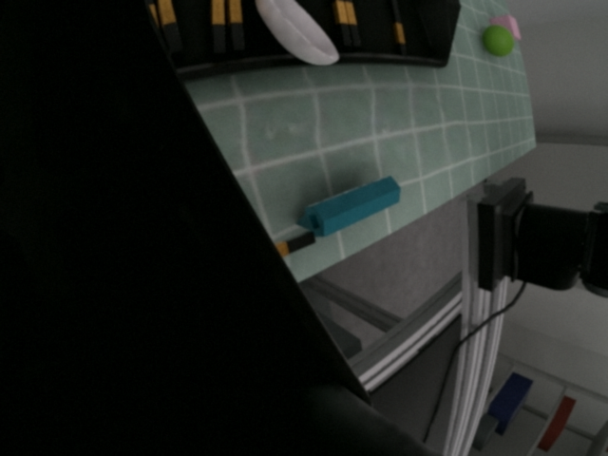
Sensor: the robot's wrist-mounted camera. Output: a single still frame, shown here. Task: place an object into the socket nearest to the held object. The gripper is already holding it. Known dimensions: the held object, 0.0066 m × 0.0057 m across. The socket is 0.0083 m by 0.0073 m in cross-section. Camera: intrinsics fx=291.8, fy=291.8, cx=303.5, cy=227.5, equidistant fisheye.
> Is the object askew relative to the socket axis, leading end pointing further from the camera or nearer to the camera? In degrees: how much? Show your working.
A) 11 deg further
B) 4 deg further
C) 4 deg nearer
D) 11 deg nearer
If it were straight, the object would be seen about 64° from end-on
It's seen about 53° from end-on
Its rear end leans 64 - 53 = 11° nearer to the camera, so its leading end points further from the camera
=> A
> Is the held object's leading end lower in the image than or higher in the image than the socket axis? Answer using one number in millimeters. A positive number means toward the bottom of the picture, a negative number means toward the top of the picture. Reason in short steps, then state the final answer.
Leading end at (312, 236), socket at (314, 222)
Gap along the axis ≈ 4.4 mm
Pushed straight in, it lands at (319, 233)
Its miss has a component of 12.4 px toward the bottom of the picture
Scale that way ≈ 1.93 px/mm
Offset = 12.4 / 1.93 = 6.4 mm
=> 6.4
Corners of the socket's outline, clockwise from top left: (308, 215), (315, 214), (320, 229), (313, 229)
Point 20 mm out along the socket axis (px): (280, 236)
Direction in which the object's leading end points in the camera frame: [0.76, -0.28, 0.59]
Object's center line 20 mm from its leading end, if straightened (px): (278, 251)
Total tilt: 11 deg
